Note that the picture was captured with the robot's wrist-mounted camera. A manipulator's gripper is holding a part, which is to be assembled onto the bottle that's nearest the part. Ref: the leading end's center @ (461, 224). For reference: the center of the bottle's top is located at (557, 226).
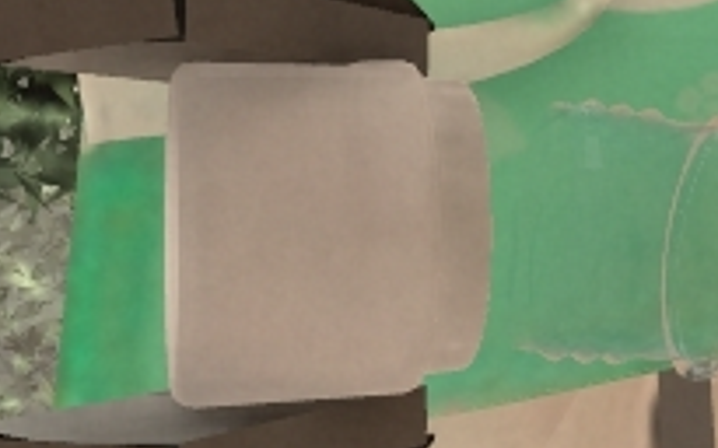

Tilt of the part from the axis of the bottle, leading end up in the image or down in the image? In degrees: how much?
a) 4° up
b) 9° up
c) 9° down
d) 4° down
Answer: b
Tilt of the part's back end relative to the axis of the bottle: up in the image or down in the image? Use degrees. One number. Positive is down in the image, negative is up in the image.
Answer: 9
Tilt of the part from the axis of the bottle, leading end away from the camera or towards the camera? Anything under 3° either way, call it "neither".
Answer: neither
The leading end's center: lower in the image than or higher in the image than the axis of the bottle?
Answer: lower
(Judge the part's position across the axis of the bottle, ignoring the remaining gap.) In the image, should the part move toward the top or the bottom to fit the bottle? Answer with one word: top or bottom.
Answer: top
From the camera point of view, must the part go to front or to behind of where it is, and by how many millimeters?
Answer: To front, 3 mm
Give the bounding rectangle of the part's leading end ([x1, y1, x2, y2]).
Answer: [434, 79, 493, 369]
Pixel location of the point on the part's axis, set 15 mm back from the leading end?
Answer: (290, 229)
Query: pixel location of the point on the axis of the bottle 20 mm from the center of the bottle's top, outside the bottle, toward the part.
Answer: (339, 202)
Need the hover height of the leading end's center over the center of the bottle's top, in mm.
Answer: 9
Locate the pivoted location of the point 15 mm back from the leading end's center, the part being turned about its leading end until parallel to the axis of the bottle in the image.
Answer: (292, 205)
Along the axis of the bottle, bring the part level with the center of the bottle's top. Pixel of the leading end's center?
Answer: (550, 233)
